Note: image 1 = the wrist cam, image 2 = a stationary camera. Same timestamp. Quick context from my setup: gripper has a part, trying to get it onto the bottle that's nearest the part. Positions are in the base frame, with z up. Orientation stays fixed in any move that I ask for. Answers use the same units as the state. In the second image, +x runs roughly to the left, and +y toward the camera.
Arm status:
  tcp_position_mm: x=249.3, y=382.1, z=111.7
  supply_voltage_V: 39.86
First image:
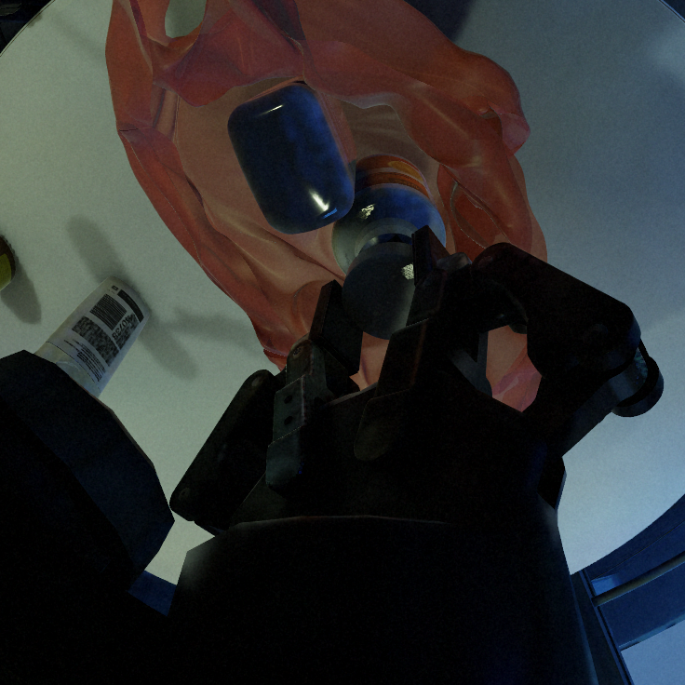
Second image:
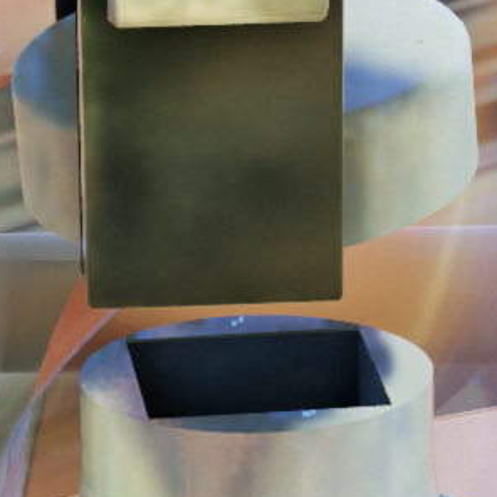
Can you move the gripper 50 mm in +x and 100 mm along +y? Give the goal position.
x=299.3, y=482.1, z=111.7
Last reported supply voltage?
39.86 V
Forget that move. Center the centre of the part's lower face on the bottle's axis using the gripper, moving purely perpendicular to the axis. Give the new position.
x=249.1, y=382.0, z=111.7
